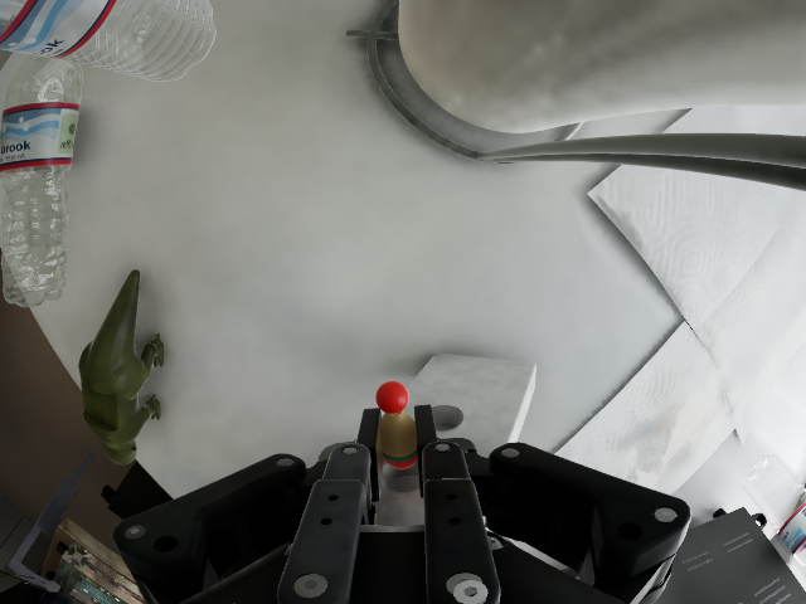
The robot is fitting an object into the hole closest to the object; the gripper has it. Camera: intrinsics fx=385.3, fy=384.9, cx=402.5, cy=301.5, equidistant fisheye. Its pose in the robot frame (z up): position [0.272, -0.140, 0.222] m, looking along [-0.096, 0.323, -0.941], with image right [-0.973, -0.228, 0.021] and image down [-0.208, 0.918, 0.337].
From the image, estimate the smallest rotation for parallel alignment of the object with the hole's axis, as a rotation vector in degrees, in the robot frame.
[8, 3, 1]
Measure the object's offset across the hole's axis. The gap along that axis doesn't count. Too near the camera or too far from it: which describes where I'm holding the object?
Too far from it.
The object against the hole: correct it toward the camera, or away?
toward the camera
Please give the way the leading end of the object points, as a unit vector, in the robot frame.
[-0.33, 0.93, -0.16]
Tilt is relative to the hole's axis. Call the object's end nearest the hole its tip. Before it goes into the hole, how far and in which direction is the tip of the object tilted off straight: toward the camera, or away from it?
9.0° away from the camera
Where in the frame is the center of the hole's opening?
(404,473)
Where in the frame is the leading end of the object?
(402,458)
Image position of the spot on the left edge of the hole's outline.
(379,477)
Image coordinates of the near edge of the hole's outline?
(408,491)
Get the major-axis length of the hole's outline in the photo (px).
51 px
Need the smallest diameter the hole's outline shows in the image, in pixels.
35 px
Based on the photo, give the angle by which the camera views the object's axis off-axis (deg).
38.3 degrees
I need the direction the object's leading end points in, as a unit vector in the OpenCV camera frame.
[0.10, 0.87, 0.48]
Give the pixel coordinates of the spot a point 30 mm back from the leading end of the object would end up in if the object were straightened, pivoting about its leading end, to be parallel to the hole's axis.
(392,399)
